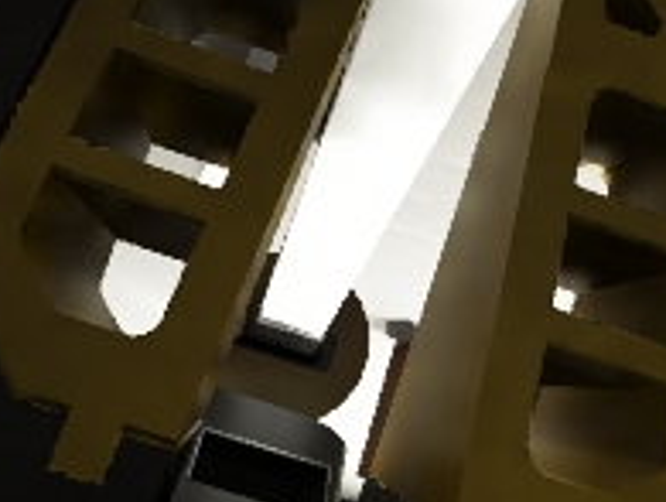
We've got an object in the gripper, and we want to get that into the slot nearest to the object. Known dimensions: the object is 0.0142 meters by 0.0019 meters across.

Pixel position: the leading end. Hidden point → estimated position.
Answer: (289, 327)

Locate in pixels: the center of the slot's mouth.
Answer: (282, 338)

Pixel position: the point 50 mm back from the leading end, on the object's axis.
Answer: (318, 263)

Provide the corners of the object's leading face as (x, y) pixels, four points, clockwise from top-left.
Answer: (258, 313), (322, 332), (319, 340), (256, 322)

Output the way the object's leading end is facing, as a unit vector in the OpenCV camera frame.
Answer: [-0.21, 0.23, 0.95]

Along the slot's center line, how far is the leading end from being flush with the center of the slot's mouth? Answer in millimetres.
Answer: Hard to tell from nearly end-on: roughly 0 to 17 mm. A side view would help.

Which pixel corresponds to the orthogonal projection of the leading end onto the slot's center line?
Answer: (284, 333)

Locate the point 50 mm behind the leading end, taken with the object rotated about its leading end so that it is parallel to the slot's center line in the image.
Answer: (308, 290)

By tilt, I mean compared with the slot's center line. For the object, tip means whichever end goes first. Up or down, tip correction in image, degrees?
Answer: Up 6°

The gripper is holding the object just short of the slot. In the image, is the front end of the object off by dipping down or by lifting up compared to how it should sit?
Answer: down

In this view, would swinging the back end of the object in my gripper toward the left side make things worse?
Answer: No

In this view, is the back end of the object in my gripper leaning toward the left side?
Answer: No
